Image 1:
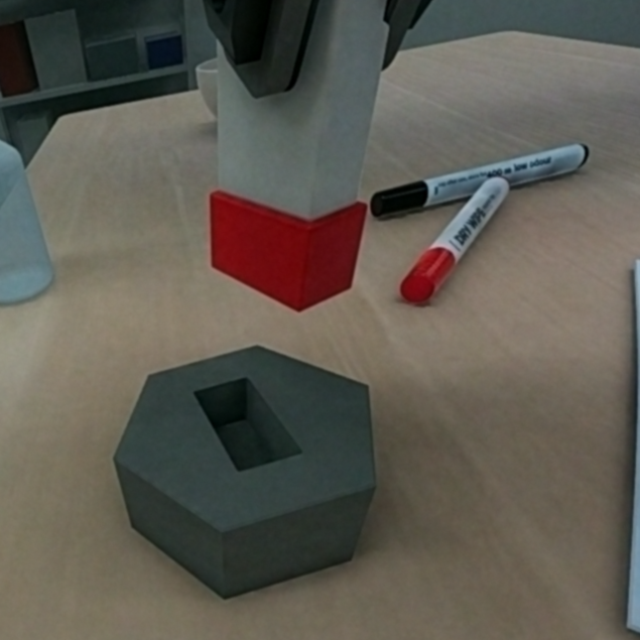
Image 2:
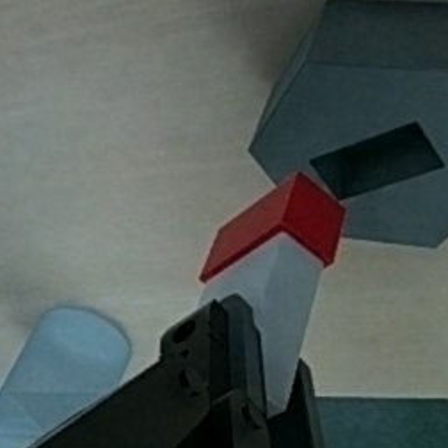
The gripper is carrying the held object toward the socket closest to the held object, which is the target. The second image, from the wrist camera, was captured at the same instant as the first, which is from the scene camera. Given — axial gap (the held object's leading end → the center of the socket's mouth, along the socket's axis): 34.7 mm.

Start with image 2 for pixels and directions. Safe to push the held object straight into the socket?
No. Turn the held object 15 deg clockwise, as seen from its back end. Move the held object 23.0 mm to the right and 1.0 mm away from the viewer. Then slide it straight in.

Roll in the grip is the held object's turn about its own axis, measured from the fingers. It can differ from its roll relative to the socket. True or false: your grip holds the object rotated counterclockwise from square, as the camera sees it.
True

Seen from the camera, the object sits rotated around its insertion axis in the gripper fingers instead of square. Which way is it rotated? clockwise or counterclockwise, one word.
counterclockwise

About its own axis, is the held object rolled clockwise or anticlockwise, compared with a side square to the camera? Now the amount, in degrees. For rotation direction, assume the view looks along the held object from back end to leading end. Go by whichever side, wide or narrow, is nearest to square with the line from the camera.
Clockwise, 28 deg
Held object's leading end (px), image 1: (275, 277)
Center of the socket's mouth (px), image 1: (243, 419)
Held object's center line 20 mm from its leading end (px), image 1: (281, 201)
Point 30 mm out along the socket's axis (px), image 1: (244, 334)
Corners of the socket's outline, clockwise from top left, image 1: (192, 391), (247, 376), (303, 453), (237, 472)
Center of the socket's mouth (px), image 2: (375, 163)
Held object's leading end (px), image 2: (280, 218)
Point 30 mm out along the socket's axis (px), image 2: (360, 230)
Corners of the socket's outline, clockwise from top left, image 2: (307, 160), (416, 120), (446, 167), (338, 201)
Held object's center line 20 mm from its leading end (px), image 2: (263, 269)
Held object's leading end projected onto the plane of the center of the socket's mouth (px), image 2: (305, 142)
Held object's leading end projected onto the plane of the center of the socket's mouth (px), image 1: (269, 376)
